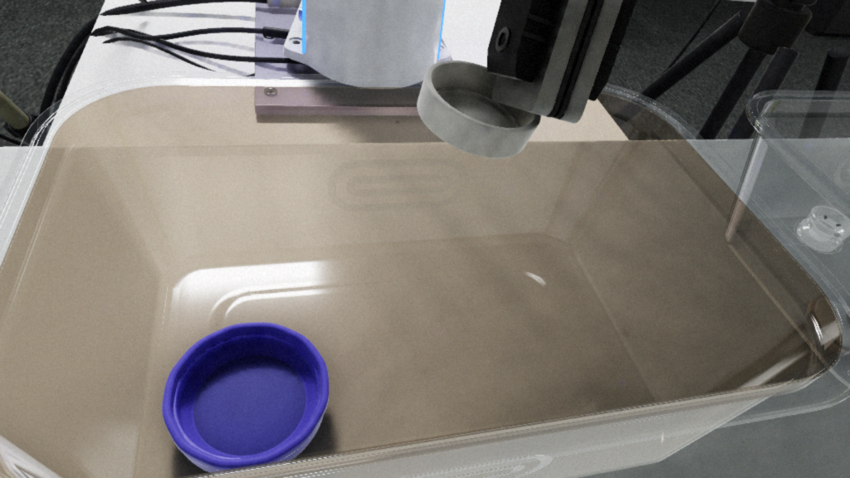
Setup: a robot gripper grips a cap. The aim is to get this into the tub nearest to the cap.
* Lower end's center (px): (471, 121)
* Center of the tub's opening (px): (437, 206)
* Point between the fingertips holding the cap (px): (533, 111)
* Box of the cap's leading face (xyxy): [416, 88, 525, 159]
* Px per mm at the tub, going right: 4.5
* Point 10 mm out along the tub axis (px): (444, 171)
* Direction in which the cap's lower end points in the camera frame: [-0.31, 0.68, 0.67]
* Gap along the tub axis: 3.3 mm
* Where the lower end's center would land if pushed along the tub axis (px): (469, 132)
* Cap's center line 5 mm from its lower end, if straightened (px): (475, 105)
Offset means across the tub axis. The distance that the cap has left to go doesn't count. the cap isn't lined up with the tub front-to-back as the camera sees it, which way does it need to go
forward, toward the camera
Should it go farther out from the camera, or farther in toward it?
Farther in toward the camera, 32.0 mm.
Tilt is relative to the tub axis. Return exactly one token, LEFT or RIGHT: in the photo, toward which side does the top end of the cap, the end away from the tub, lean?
RIGHT
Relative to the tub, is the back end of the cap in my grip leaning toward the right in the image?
Yes
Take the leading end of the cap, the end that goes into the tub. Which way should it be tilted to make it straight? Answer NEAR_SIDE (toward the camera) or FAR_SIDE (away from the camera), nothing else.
FAR_SIDE
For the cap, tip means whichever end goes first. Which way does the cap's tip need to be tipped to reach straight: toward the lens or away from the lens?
Away from the lens, by 2°.
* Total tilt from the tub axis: 10°
